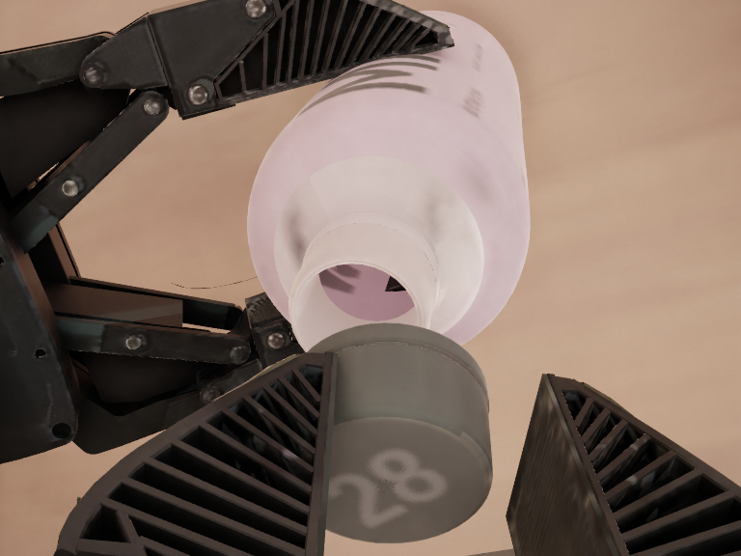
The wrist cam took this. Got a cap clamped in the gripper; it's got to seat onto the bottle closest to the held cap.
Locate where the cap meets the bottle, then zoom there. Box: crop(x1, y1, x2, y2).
crop(190, 130, 580, 520)
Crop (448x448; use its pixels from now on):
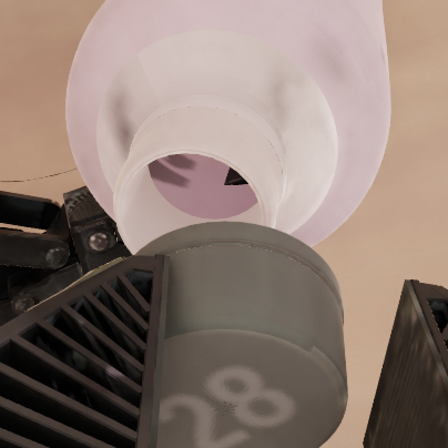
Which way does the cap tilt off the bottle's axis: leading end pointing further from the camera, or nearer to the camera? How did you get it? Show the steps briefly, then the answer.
If it were straight, the cap would be seen about 36° from end-on
It's seen about 46° from end-on
Its tail end leans 46 - 36 = 10° further from the camera, so its leading end points nearer to the camera
Answer: Nearer
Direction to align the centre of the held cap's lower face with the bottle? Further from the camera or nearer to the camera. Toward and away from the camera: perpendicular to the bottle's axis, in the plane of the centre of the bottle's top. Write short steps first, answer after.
Leading end at (227, 304), bottle at (191, 218)
Gap along the axis ≈ 17.4 mm
Pushed straight on, it lands at (242, 238)
Its miss has a component of 6.0 px further from the camera
Scale that way ≈ 5.64 px/mm
Offset = 6.0 / 5.64 = 1.1 mm
Answer: Nearer
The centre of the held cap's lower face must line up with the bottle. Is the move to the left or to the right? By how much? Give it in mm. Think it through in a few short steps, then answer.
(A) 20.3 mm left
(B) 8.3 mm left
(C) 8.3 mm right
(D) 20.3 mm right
Leading end at (227, 304), bottle at (191, 218)
Gap along the axis ≈ 17.4 mm
Pushed straight on, it lands at (242, 238)
Its miss has a component of 54.7 px to the right
Scale that way ≈ 6.57 px/mm
Offset = 54.7 / 6.57 = 8.3 mm
Answer: B
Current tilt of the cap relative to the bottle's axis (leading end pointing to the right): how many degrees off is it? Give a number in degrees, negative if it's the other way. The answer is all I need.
-9
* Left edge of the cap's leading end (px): (114, 286)
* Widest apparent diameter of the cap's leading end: 228 px
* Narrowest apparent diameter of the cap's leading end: 158 px
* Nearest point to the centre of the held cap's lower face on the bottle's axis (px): (169, 281)
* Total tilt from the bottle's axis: 13°
